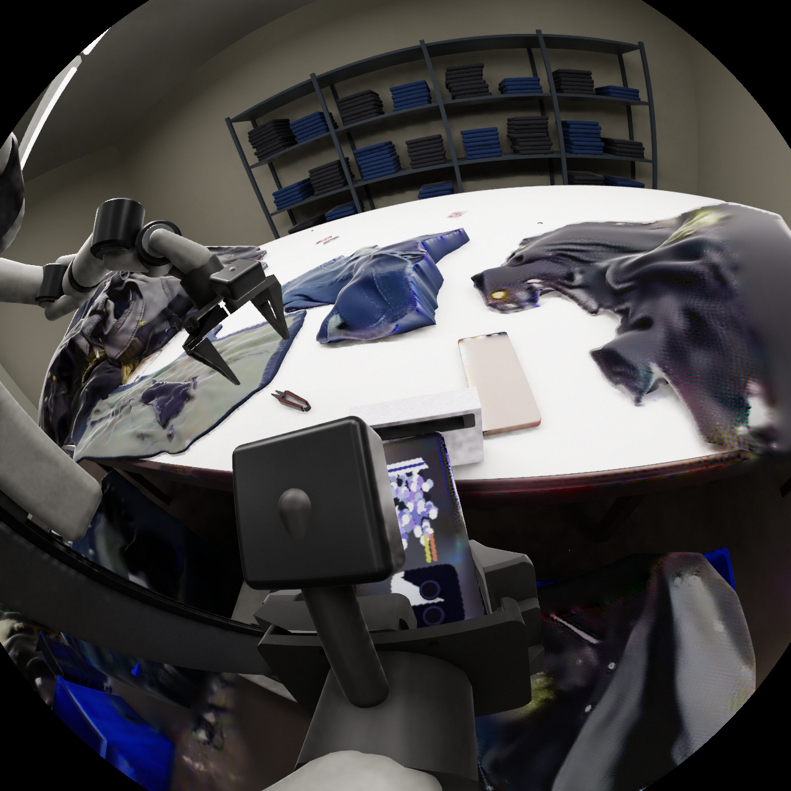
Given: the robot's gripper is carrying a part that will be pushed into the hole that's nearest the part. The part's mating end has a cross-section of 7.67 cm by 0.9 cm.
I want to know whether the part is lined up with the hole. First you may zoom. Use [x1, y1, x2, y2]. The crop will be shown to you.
[240, 360, 570, 690]
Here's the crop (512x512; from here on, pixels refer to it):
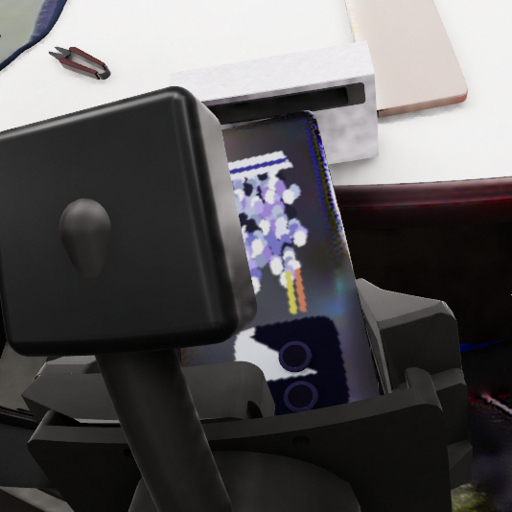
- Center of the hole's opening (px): (271, 107)
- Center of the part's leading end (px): (246, 128)
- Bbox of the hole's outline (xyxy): [194, 86, 348, 125]
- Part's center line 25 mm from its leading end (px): (250, 165)
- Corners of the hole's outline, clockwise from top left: (194, 109), (346, 86), (348, 104), (202, 125)
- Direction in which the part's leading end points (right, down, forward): [-0.08, -0.65, 0.76]
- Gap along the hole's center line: 6.3 mm
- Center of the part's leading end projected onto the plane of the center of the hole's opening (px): (246, 119)
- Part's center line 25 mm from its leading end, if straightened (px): (245, 167)
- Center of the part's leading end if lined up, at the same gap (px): (272, 116)
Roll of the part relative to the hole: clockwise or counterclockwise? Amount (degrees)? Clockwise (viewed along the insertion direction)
0°
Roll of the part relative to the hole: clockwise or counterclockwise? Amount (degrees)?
0°
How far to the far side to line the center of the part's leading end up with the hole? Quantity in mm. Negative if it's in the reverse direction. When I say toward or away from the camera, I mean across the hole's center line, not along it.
-10.2
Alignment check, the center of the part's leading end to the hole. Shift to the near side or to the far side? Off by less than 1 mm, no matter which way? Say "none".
Near side
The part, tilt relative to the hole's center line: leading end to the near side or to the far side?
Far side
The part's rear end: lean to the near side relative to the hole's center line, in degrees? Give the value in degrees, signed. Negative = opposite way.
4
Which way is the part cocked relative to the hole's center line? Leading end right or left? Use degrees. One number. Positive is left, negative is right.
6
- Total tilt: 7°
